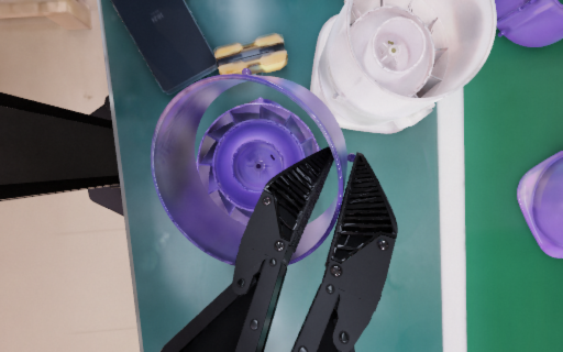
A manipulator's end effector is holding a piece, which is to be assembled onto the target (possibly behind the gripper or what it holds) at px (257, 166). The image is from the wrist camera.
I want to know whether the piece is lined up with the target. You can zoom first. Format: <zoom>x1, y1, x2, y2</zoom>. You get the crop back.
<zoom>90, 30, 400, 340</zoom>
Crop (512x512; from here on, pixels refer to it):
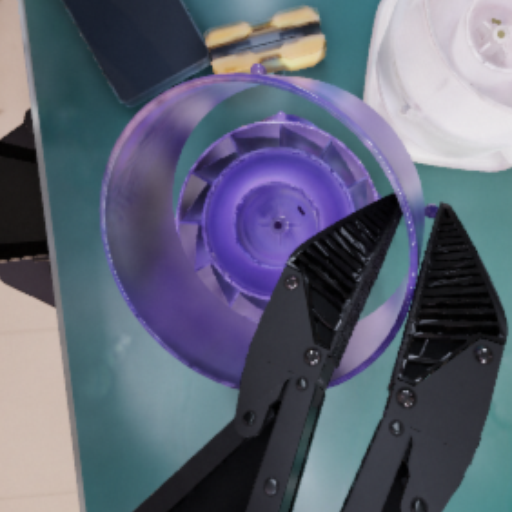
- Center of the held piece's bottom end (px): [286, 221]
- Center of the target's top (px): [276, 225]
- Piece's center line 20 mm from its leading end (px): [272, 234]
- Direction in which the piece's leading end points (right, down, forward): [0.23, -0.31, 0.92]
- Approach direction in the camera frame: [-0.03, -0.07, 1.00]

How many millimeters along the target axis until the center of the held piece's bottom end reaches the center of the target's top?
Hard to tell when looking along the axis: about 19 to 39 mm. A look from the side would settle it.
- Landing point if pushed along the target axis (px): [289, 221]
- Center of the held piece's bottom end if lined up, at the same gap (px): [271, 226]

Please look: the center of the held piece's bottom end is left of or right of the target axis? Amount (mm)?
7.2 mm right

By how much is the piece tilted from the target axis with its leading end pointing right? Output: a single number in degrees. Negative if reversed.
15

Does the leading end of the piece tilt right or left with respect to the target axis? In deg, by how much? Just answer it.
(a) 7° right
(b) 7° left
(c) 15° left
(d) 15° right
d

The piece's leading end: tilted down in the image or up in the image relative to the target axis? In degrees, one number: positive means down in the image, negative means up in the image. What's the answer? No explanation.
-15

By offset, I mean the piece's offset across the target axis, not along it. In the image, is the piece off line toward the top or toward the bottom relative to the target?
Toward the top
